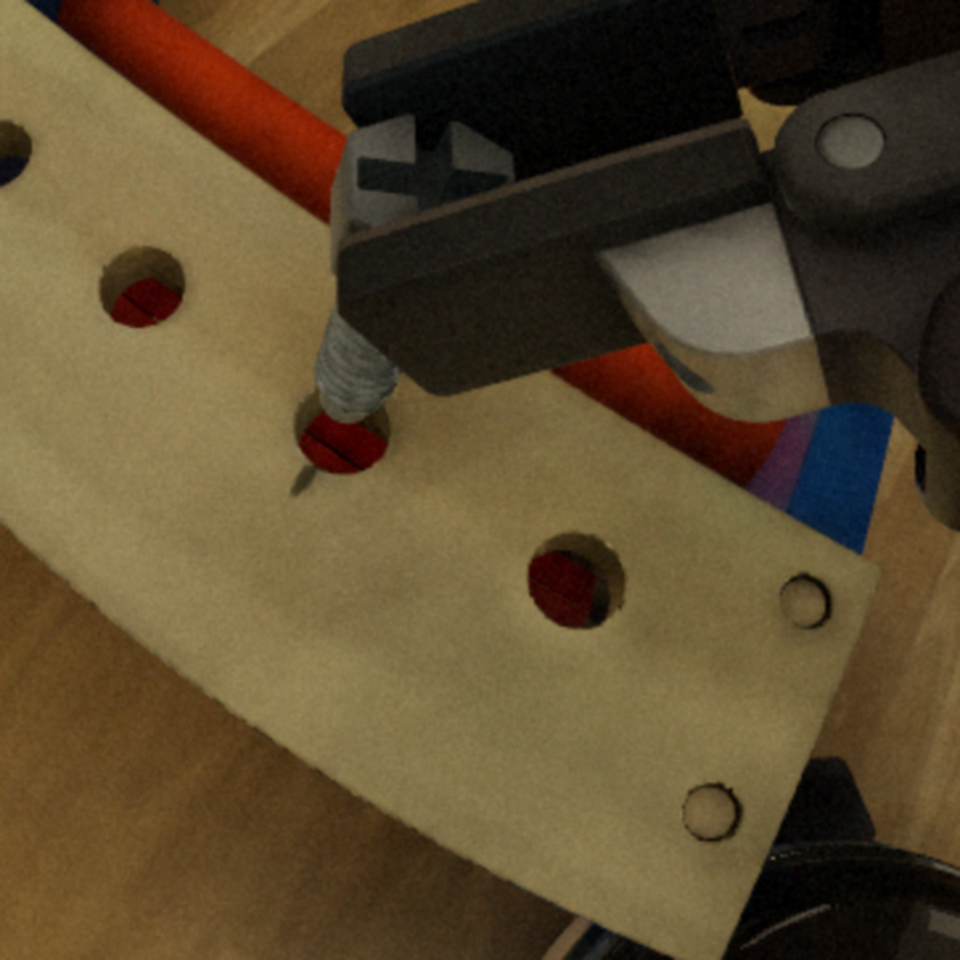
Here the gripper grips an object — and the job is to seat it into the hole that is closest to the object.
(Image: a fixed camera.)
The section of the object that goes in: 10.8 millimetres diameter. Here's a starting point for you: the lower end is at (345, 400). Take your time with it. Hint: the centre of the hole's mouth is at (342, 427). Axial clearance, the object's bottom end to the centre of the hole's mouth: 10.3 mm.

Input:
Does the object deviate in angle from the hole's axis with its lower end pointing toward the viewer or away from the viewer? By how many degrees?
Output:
1° toward
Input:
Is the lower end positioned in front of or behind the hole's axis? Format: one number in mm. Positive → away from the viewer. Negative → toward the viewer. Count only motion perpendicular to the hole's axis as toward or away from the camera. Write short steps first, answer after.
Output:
Lower end at (345, 400), hole at (342, 427)
Gap along the axis ≈ 10.3 mm
Pushed straight in, it lands at (345, 428)
Its miss has a component of 1.0 px toward the viewer
Scale that way ≈ 6.36 px/mm
Offset = 1.0 / 6.36 = 0.2 mm
=> -0.2
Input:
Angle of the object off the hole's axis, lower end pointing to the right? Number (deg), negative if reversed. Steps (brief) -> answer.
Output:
Lower end at (345, 400)
50 mm back along its center line: (432, 189)
If it were straight, that would be at (347, 187)
The difference has a component of 85.9 px to the right
At about 10.26 px/mm, that's 85.9 / 10.26 = 8.4 mm
Its upper end leans asin(8.4 / 50) = 10° that way, so its lower end points to the left
=> -10
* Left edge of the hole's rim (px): (294, 427)
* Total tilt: 10°
